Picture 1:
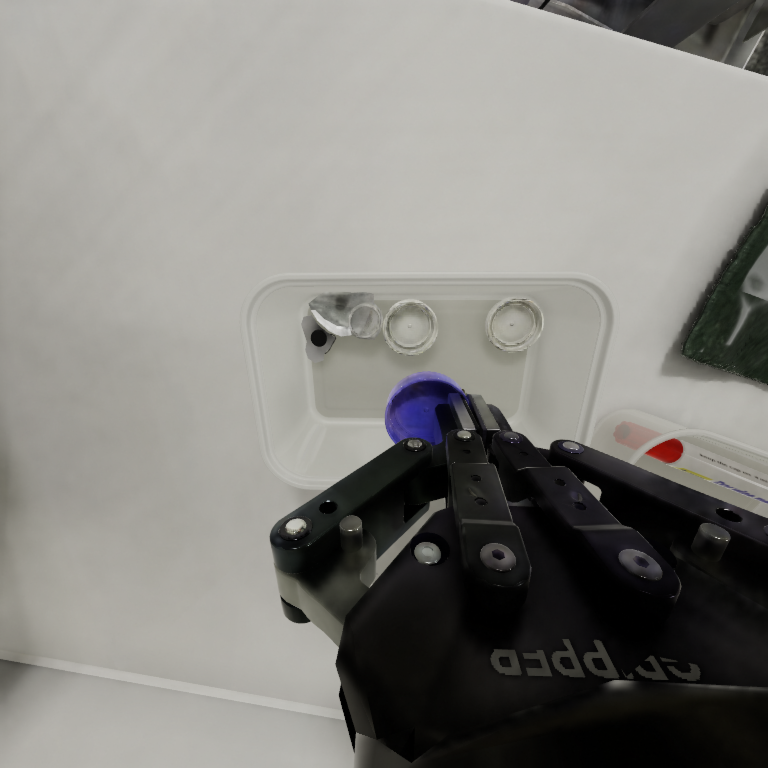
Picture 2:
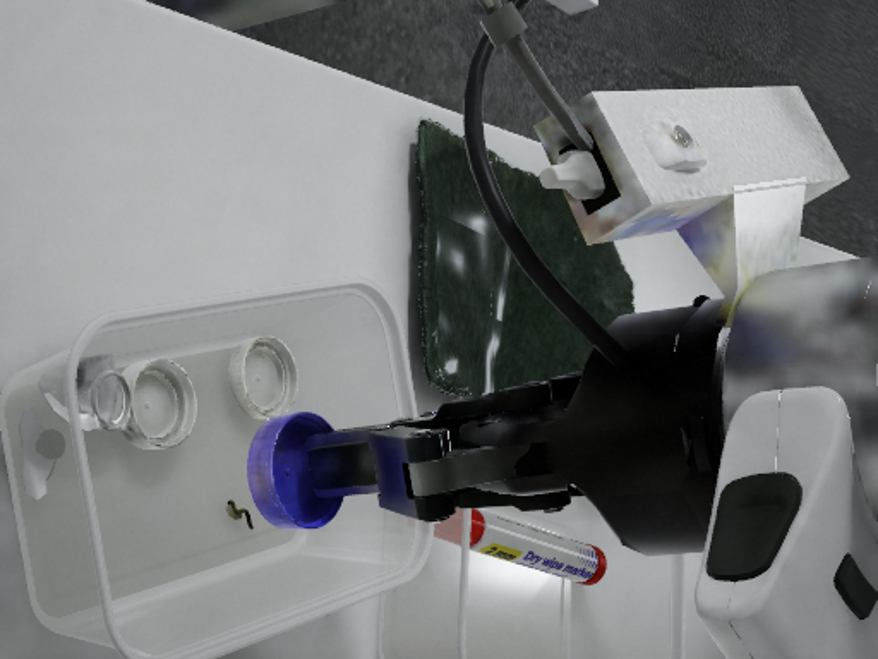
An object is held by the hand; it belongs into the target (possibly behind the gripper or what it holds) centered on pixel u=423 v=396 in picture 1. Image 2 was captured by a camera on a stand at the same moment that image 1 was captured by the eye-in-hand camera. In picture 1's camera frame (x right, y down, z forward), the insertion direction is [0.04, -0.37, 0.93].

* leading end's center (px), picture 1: (426, 408)
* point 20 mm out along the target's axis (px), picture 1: (426, 414)
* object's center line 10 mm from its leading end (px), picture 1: (427, 418)
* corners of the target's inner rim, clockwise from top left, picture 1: (238, 280), (624, 278), (573, 490), (270, 485)
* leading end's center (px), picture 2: (285, 472)
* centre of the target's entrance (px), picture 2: (272, 459)
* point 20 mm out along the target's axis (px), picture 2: (316, 454)
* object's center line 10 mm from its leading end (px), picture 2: (307, 470)
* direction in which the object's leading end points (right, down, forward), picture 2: [-0.80, 0.12, 0.59]
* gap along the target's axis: 3 mm
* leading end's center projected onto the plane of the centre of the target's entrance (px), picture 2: (277, 473)
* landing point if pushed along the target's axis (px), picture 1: (425, 405)

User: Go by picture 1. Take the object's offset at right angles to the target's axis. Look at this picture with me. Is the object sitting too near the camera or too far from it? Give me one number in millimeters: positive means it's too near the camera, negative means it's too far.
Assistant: -5 mm

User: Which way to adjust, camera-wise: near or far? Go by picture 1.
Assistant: Near.

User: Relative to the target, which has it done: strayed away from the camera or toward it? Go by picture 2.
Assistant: away

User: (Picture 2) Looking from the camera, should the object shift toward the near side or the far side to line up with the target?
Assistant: Near side

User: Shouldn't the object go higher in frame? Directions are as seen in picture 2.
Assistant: Yes

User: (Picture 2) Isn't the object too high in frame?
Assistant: No
